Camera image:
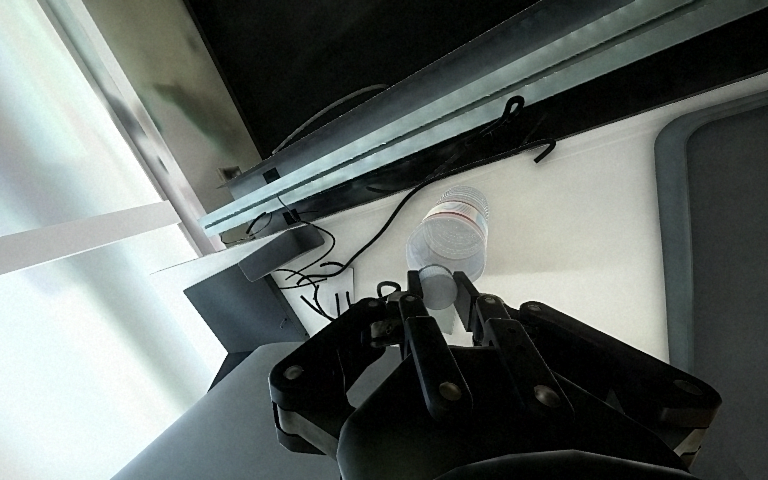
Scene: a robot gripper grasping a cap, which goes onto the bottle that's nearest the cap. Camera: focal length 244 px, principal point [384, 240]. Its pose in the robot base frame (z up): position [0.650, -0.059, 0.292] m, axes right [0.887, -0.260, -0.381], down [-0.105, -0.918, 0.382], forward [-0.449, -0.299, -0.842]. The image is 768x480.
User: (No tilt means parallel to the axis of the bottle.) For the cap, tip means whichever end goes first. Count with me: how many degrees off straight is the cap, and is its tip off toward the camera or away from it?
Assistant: 15 degrees, away from the camera.
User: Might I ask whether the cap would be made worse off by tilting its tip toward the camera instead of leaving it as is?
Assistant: No
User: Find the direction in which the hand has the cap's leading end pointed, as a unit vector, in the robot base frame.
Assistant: [-0.37, -0.07, -0.93]
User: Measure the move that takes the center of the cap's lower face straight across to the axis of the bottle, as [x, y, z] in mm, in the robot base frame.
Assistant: [-0.2, 0.0, 0.0]
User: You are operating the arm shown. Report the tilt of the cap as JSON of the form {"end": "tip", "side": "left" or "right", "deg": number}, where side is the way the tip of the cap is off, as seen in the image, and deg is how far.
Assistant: {"end": "tip", "side": "left", "deg": 17}
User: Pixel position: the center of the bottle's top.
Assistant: [435, 275]
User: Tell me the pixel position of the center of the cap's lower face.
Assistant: [433, 282]
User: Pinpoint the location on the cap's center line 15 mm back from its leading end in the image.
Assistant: [437, 291]
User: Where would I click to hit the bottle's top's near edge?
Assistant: [441, 262]
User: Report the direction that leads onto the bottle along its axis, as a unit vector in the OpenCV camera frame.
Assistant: [0.38, -0.38, 0.84]
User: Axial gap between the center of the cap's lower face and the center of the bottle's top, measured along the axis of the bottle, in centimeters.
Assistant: 0.84 cm
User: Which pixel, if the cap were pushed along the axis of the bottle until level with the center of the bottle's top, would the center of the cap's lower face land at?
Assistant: [436, 275]
